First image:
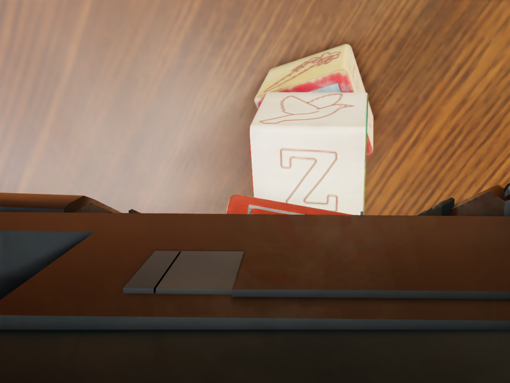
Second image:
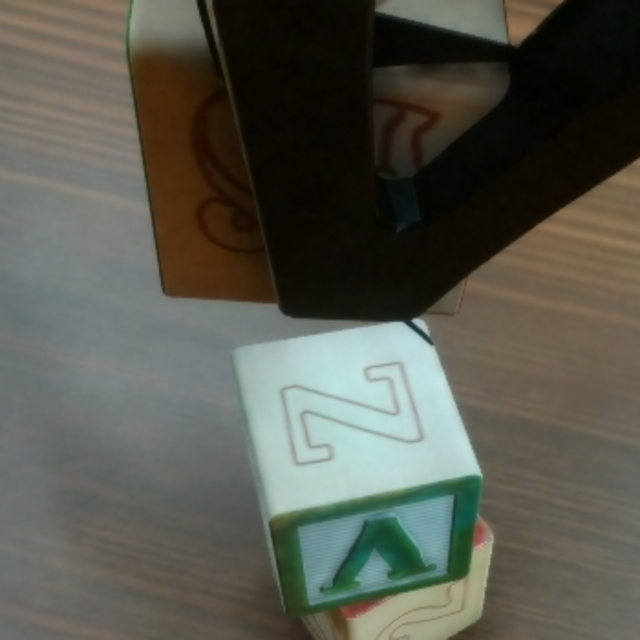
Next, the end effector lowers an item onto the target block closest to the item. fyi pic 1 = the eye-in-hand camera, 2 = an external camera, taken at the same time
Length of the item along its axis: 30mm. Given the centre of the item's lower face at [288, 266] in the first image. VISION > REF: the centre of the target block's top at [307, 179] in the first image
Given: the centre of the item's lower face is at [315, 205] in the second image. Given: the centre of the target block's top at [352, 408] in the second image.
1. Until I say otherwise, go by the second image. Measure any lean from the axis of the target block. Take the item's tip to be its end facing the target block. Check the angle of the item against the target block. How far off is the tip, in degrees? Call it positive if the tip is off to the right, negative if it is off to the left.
-5.2°
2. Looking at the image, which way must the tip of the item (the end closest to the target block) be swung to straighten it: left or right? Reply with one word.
right
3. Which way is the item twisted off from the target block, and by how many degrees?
Clockwise, 12.3°
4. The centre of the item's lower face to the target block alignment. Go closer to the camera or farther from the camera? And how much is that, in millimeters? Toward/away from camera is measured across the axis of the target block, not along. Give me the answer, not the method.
Farther, 0.1 mm
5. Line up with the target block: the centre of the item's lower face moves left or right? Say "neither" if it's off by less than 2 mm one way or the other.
Right
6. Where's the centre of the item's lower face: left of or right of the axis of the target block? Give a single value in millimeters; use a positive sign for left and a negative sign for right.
3.0
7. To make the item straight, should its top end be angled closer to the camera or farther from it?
It should be angled farther from the camera.
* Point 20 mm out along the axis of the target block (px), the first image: [298, 217]
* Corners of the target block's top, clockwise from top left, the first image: [247, 127], [367, 129], [364, 229], [253, 224]
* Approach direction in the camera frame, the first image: [0.18, -0.47, 0.86]
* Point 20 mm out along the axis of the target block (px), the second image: [347, 306]
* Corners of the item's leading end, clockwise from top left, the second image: [180, 93], [442, 122], [457, 323], [162, 304]
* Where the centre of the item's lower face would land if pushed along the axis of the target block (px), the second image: [330, 409]
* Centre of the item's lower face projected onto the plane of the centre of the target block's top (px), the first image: [305, 189]
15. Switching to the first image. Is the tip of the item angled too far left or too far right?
Too far left
